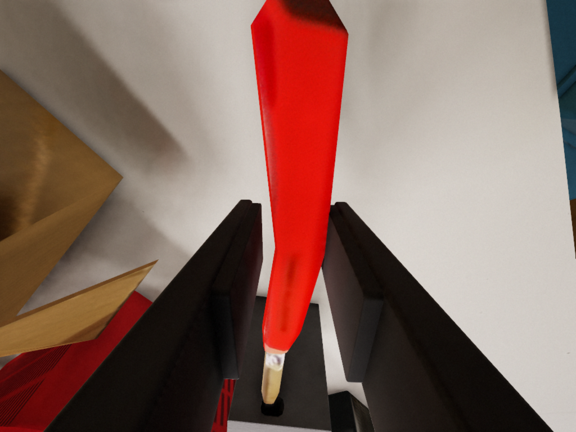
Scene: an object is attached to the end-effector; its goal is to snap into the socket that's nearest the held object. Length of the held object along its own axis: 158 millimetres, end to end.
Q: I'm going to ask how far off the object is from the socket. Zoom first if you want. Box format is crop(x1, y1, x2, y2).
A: crop(210, 332, 310, 432)
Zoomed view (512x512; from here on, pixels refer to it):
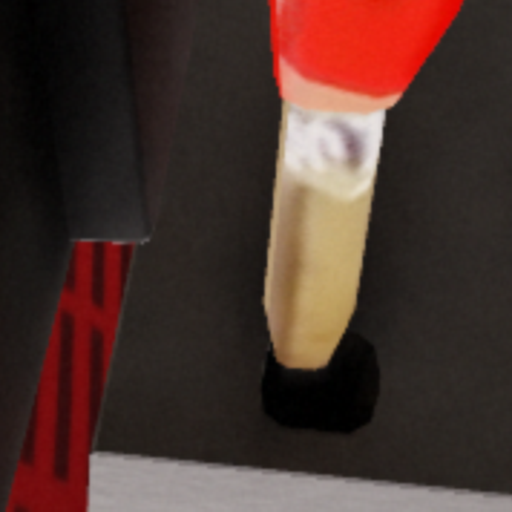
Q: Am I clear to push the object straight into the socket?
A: Not yet. Swing the object's tail end 5.4 deg right and 5.8 deg towards the camera, pivoting on its leading end. Move the object 2 mm right and 1 mm towards the camera. Then push it straight in.
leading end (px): (303, 346)
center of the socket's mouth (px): (320, 377)
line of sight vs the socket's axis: 18.8 deg
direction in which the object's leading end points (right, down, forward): [-0.09, 0.91, 0.40]
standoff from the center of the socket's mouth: 1 mm
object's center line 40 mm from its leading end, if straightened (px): (356, 146)
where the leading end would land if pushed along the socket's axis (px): (302, 350)
